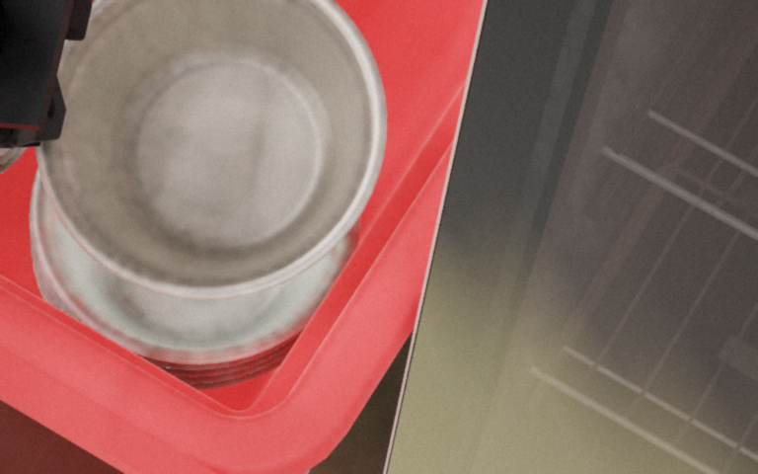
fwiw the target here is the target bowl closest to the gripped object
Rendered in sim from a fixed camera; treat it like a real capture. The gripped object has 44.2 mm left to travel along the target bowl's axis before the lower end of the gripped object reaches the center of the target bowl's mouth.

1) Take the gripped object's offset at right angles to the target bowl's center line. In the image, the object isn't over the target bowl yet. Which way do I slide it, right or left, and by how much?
Left, 11.3 mm

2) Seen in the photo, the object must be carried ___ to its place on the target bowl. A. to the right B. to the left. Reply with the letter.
B

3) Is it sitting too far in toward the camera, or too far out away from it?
Too far out away from it

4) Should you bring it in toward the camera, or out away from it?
In toward the camera

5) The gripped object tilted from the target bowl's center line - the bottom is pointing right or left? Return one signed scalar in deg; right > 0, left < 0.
7

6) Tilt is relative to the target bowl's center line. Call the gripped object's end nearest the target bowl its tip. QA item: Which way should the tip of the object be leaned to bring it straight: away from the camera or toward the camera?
The tip should be leaned 12° toward the camera.

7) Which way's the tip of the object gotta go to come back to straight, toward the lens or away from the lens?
Toward

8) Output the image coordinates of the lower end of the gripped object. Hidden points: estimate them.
[225, 152]

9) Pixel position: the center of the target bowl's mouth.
[197, 208]

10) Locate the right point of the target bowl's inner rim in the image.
[349, 212]

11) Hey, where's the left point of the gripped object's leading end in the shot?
[124, 152]

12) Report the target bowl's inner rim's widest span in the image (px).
305

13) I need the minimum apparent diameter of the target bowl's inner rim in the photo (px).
277

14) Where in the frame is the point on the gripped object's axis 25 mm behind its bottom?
[218, 140]

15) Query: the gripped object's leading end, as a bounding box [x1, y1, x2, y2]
[124, 54, 325, 252]

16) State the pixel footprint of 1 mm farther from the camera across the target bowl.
2.1

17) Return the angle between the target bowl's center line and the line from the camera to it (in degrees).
23

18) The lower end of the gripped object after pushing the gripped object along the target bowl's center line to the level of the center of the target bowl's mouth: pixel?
[223, 193]

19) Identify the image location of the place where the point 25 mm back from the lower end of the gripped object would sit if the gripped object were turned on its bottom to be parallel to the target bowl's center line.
[226, 128]
